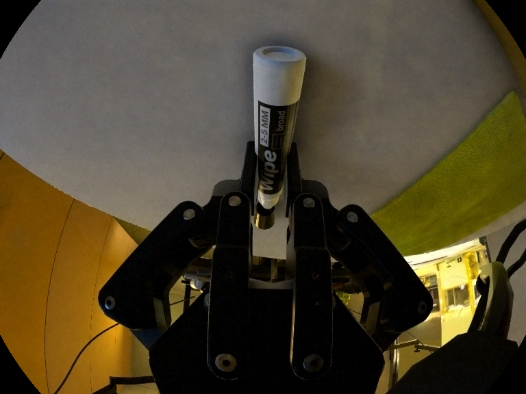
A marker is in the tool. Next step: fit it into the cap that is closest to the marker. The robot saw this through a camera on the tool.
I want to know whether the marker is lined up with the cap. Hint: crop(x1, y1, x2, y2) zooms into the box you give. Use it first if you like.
crop(220, 160, 320, 260)
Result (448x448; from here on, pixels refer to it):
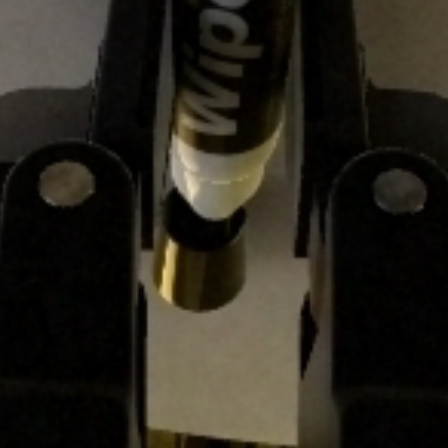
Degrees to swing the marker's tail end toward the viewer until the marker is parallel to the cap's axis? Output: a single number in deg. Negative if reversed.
-1
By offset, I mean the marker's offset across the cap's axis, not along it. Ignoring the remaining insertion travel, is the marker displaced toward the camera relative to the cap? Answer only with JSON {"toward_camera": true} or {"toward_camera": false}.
{"toward_camera": true}
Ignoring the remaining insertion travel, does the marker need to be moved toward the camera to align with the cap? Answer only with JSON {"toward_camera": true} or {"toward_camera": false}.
{"toward_camera": false}
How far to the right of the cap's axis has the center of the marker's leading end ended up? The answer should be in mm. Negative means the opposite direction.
1.6
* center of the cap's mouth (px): (203, 213)
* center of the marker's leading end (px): (214, 198)
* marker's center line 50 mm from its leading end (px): (232, 3)
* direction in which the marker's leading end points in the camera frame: [-0.02, 0.50, 0.87]
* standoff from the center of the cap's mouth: 9.4 mm
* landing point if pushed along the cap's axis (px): (212, 224)
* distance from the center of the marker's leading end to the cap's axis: 2.5 mm
